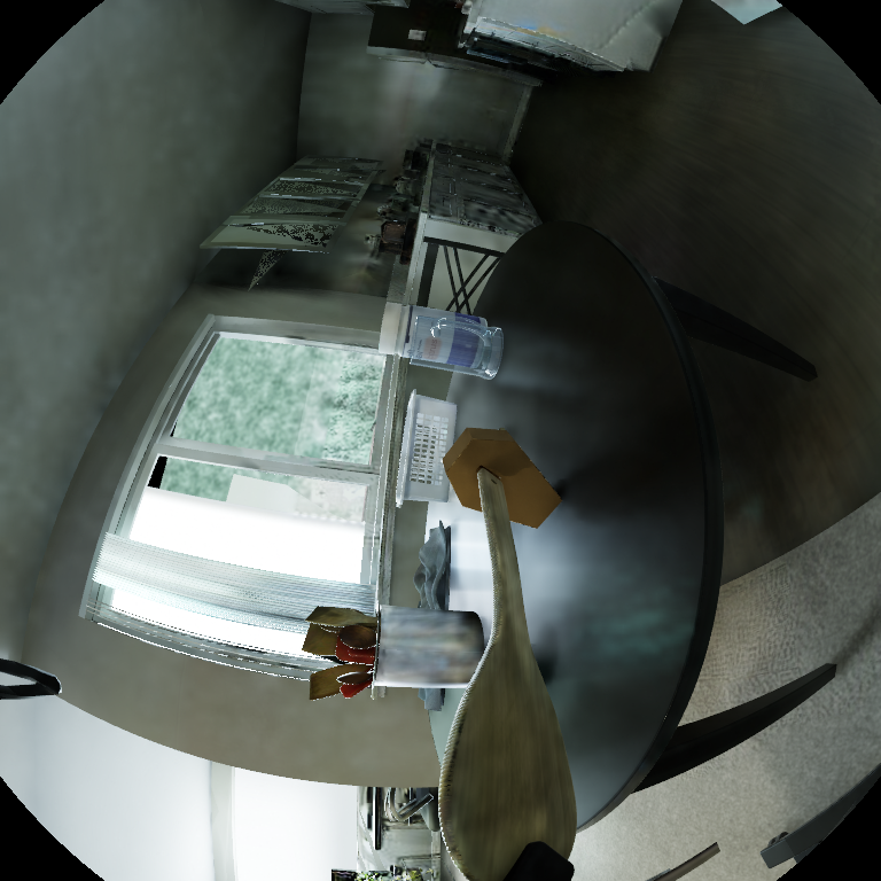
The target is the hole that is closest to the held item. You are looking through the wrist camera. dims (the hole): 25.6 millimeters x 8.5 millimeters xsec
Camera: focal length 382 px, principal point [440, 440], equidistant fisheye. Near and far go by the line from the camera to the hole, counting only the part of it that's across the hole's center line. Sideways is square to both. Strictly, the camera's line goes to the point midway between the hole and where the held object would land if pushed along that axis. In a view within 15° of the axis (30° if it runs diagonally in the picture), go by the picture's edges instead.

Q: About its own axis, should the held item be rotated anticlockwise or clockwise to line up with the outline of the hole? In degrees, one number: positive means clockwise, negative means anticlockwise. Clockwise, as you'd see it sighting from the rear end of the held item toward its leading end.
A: -2
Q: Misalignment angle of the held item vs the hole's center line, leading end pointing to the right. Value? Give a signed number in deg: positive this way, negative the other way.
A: 8
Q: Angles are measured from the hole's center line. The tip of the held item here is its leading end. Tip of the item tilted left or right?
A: Right
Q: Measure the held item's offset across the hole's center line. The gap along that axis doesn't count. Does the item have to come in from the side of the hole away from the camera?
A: No
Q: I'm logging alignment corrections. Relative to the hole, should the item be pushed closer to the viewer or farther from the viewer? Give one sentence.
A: It should be pushed farther from the viewer.
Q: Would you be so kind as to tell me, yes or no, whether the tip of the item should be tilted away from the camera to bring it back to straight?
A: No
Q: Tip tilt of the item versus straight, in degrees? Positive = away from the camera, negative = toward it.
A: +8°
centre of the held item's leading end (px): [489, 477]
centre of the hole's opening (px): [488, 475]
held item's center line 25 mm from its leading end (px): [491, 489]
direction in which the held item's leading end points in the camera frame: [0.07, -0.31, 0.95]
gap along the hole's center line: 8.1 mm
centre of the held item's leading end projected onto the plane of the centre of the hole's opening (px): [487, 473]
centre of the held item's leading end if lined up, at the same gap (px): [490, 479]
